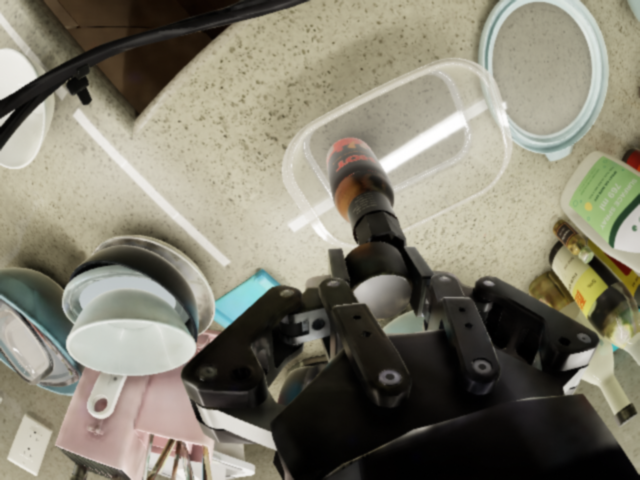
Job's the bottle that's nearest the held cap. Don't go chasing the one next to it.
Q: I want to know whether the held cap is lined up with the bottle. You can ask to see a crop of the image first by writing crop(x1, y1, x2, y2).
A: crop(280, 190, 410, 320)
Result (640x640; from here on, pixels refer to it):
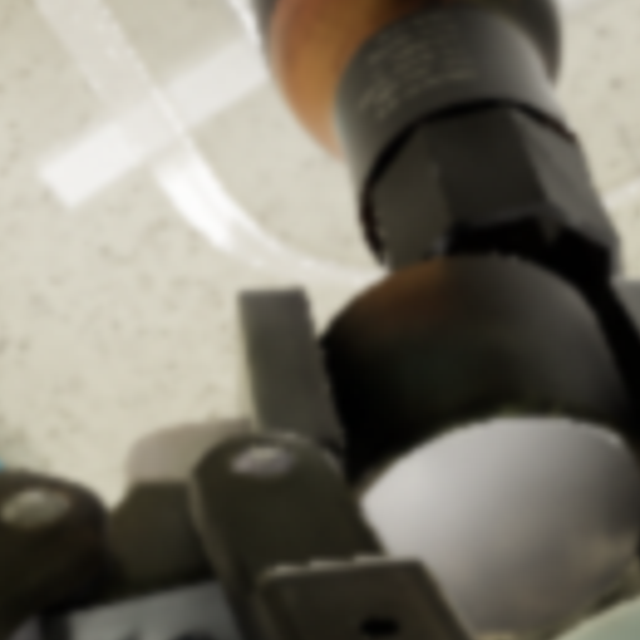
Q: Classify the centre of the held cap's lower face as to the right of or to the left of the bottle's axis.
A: Left
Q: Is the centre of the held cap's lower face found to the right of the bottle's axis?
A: No
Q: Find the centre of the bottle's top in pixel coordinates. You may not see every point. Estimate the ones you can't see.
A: [514, 306]
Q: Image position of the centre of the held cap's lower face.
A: [454, 378]
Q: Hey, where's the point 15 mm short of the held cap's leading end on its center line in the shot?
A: [478, 470]
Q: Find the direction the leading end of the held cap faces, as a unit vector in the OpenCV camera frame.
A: [-0.04, -0.56, 0.83]
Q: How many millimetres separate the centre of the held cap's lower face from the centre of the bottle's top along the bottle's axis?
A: 9.4 mm
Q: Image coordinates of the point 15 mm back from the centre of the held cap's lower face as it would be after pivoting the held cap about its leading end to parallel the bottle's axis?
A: [479, 469]
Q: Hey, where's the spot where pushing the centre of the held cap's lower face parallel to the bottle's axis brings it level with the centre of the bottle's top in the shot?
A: [440, 327]
